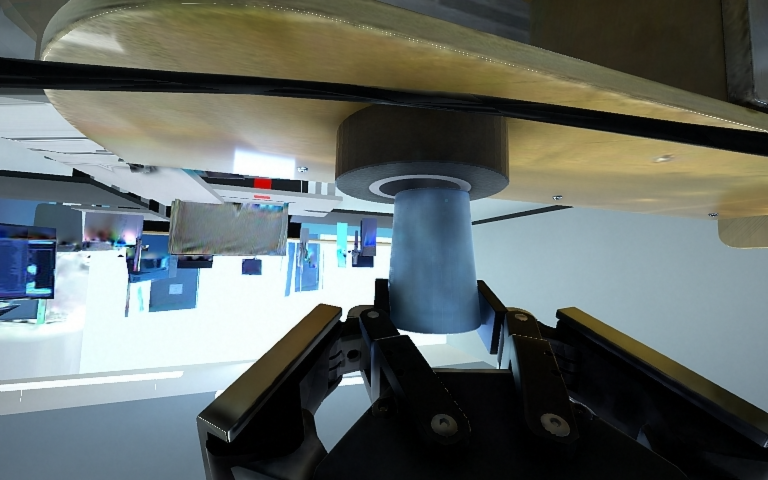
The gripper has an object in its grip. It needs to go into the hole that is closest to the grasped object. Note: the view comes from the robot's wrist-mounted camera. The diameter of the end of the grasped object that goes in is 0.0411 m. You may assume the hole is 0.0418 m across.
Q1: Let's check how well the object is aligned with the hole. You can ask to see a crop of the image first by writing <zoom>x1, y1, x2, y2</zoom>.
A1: <zoom>340, 120, 590, 370</zoom>
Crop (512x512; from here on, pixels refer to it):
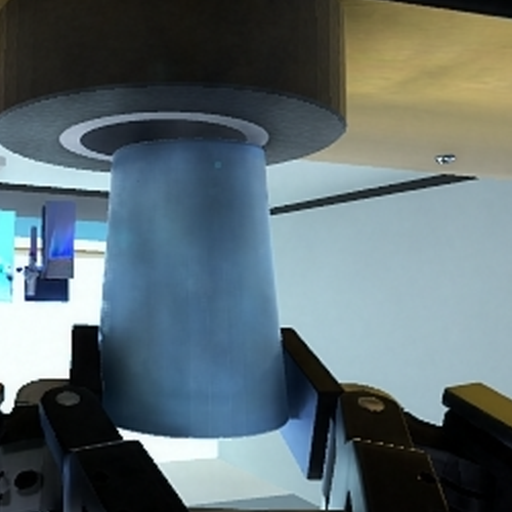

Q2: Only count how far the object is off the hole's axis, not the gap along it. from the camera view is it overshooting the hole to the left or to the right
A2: to the right

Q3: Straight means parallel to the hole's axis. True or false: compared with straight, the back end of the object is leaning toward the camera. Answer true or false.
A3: false
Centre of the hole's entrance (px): [162, 142]
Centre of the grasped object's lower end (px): [187, 151]
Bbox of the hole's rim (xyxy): [80, 119, 246, 160]
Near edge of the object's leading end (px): [188, 137]
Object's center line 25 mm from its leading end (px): [187, 249]
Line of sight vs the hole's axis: 76°
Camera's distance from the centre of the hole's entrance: 15.9 cm
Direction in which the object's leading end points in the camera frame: [0.00, -1.00, 0.01]
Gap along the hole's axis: 2 mm
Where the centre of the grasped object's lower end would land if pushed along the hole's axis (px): [187, 144]
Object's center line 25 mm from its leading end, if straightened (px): [186, 249]
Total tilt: 4°
